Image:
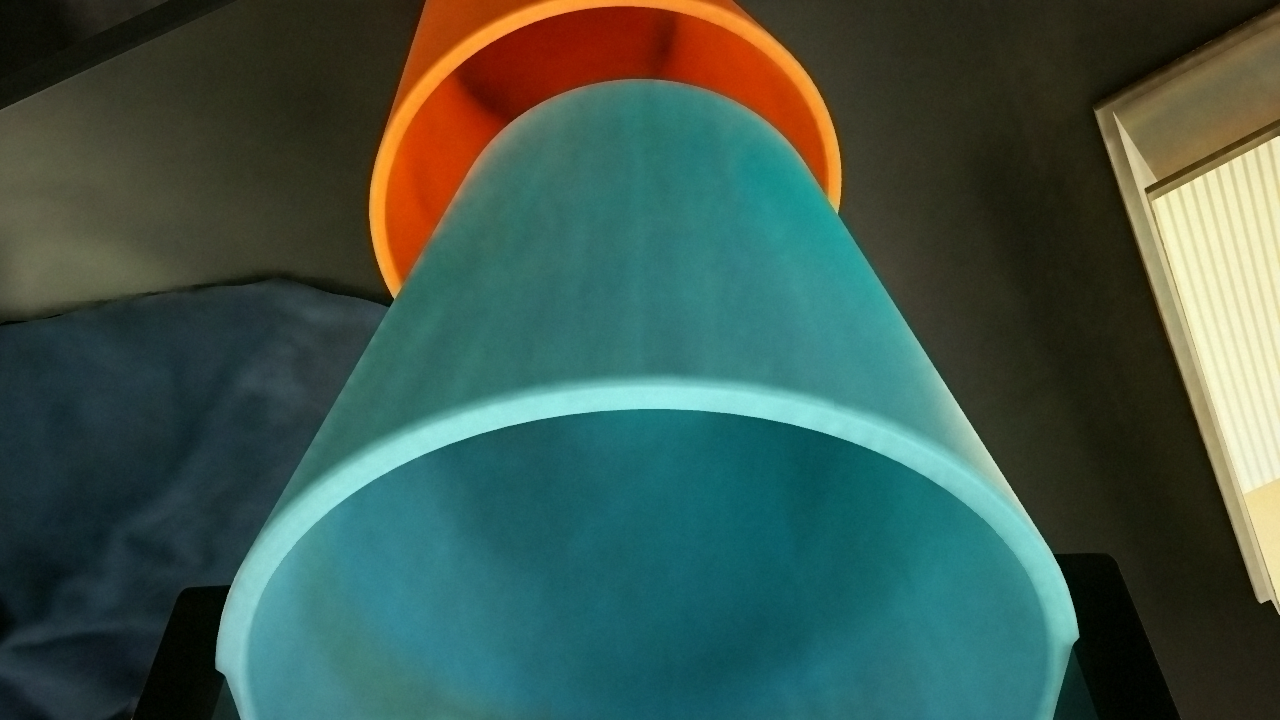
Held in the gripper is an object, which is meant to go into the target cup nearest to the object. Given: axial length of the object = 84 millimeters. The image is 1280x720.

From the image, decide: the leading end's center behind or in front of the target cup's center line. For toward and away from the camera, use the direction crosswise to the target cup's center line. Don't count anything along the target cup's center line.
In front
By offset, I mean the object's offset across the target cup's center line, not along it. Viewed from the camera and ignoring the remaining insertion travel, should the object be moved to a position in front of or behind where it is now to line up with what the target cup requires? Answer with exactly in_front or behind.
behind
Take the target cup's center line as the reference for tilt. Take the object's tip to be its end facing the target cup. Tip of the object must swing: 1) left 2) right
1
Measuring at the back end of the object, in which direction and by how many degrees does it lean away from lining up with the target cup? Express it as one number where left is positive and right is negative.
+8°
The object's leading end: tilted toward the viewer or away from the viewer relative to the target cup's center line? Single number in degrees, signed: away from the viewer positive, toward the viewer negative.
5
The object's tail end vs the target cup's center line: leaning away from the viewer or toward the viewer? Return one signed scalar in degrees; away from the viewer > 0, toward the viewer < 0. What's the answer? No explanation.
-5
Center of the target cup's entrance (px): (612, 220)
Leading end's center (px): (639, 250)
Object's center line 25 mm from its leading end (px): (640, 348)
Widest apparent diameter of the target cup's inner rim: 447 px
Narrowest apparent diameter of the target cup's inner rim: 376 px
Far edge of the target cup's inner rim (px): (657, 381)
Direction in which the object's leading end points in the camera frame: [-0.01, -0.59, 0.81]
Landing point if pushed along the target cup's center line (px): (618, 179)
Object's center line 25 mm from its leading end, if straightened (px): (669, 355)
